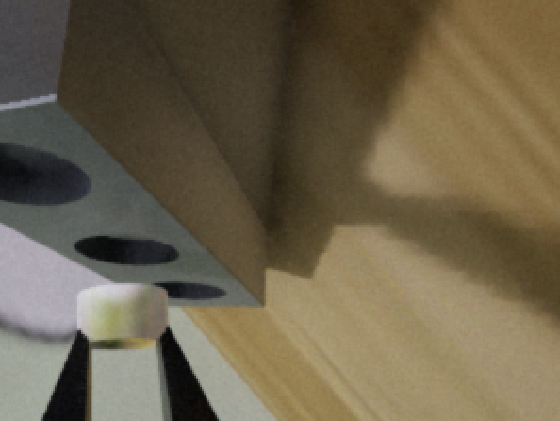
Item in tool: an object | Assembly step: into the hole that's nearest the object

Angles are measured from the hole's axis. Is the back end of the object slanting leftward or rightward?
It slants rightward.
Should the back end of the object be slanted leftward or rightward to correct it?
It should be slanted leftward.
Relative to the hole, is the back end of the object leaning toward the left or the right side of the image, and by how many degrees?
Toward the right side, 7 degrees
